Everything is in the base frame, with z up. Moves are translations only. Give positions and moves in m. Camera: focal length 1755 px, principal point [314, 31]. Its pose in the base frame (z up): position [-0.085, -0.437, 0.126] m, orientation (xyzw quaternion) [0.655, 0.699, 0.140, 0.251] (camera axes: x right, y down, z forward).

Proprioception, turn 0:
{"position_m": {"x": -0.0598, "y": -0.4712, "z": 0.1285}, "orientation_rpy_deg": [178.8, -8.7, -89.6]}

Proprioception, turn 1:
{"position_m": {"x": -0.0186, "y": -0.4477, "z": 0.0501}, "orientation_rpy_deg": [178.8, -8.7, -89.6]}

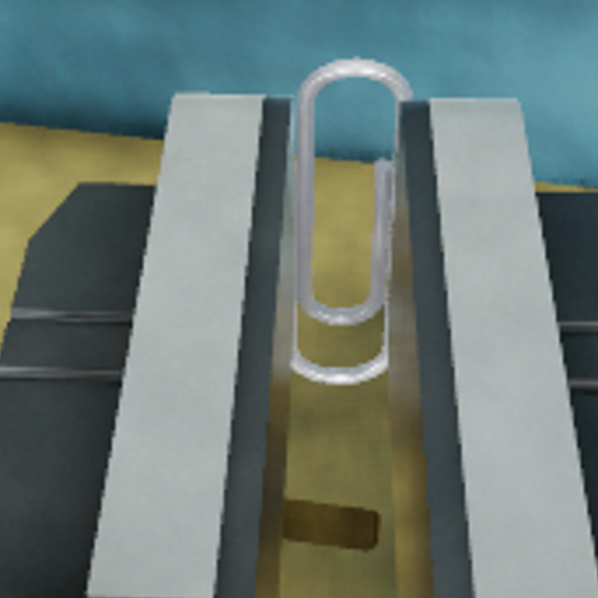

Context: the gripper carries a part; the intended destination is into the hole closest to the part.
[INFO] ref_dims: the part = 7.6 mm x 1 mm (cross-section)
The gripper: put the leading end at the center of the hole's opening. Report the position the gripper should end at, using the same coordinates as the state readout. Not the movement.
{"x": -0.0069, "y": -0.4494, "z": 0.0519}
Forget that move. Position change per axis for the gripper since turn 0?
{"x": 0.0412, "y": 0.0235, "z": -0.0784}
